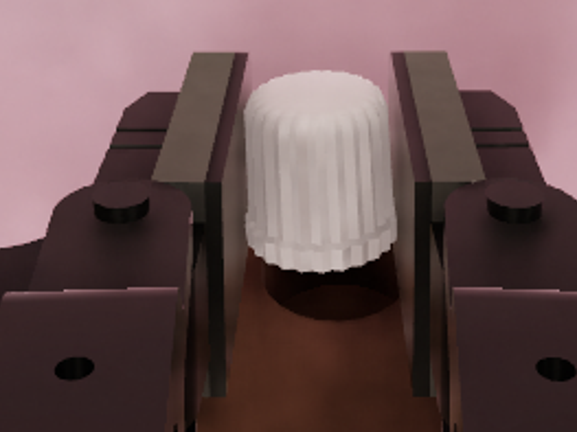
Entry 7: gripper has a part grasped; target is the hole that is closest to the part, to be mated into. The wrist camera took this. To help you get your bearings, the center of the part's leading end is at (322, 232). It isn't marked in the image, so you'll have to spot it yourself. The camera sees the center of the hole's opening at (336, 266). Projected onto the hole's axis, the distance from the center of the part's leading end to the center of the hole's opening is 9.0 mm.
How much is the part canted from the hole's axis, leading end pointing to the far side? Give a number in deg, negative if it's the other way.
-10
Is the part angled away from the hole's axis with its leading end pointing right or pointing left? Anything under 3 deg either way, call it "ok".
ok
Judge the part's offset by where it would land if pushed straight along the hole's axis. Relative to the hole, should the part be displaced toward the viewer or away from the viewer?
Away from the viewer
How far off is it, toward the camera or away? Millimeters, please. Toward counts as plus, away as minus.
+5 mm
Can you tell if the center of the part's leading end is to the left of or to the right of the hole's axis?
left
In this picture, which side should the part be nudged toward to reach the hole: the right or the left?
It should be nudged toward the right.
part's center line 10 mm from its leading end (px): (317, 150)
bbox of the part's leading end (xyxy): [245, 196, 399, 273]
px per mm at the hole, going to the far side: 5.6
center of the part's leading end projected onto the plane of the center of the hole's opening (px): (325, 296)
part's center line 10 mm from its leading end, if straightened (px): (318, 158)
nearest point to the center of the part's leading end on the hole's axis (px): (334, 204)
